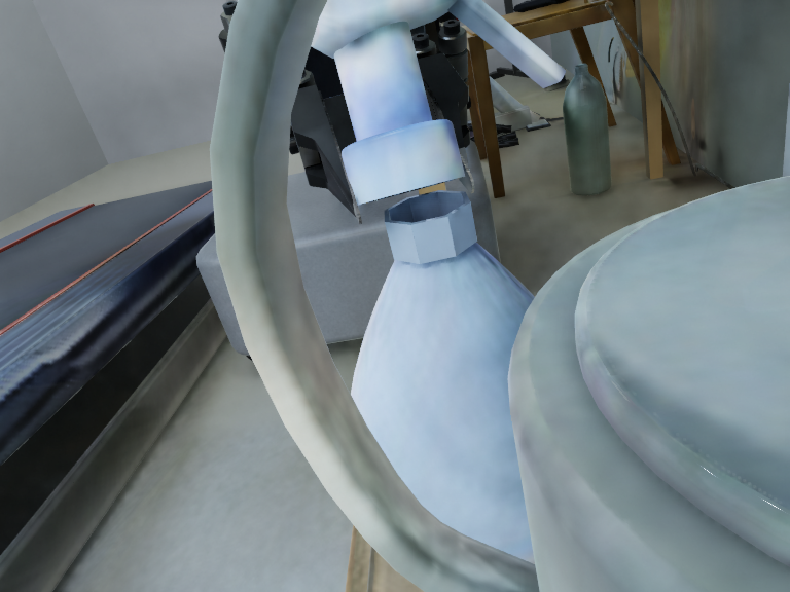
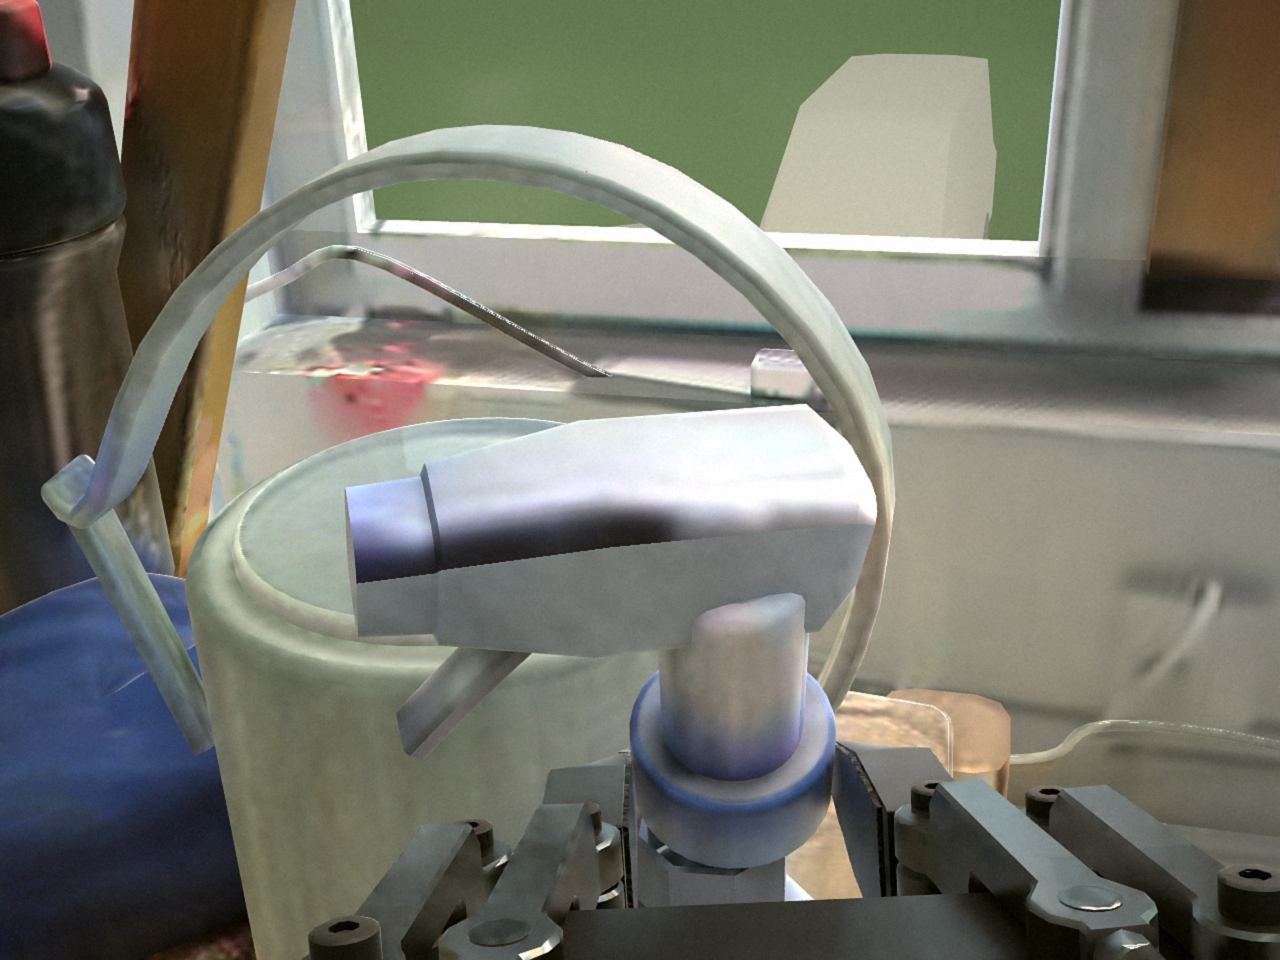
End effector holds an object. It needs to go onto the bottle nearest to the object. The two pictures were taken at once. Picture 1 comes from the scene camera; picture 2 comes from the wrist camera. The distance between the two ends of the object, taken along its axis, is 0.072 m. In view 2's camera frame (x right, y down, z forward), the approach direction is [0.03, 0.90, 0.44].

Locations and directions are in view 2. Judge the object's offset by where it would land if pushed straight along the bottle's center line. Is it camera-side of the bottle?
No.
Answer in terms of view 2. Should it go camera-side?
Yes.
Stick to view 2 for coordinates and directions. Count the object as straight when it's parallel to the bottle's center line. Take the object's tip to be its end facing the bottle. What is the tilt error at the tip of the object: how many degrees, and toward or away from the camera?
17.4° away from the camera
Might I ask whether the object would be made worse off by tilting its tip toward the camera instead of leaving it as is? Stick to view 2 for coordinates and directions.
No
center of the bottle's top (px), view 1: (425,206)
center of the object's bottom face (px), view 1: (409,191)
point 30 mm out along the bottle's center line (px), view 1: (403,102)
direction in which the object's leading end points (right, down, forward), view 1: [0.26, 0.95, 0.16]
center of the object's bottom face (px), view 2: (732,780)
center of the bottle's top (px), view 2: (709,820)
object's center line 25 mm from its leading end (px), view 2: (732,685)
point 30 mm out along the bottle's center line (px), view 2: (707,668)
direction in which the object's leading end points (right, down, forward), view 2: [0.04, 0.72, 0.69]
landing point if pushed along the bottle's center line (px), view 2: (732,811)
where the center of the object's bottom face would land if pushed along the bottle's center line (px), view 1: (414,212)
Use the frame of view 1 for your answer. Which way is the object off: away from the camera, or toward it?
toward
